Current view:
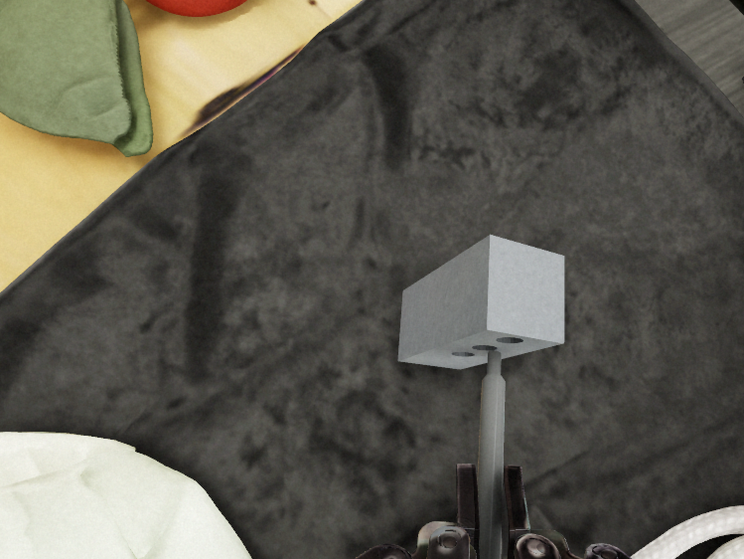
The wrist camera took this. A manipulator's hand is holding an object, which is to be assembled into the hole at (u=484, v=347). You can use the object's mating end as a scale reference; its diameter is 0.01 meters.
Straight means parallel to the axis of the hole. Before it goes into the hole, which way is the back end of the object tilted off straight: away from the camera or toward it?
The back end is tilted 14° toward the camera.

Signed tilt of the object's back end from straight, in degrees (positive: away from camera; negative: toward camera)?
-14°

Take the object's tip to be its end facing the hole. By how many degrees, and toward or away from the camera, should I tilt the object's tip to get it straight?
14 degrees, toward the camera.

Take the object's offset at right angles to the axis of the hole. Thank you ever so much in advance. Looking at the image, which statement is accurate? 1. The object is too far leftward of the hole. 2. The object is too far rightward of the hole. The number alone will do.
2

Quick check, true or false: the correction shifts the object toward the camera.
True

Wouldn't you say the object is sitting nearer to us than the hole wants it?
No

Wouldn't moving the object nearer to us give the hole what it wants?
Yes
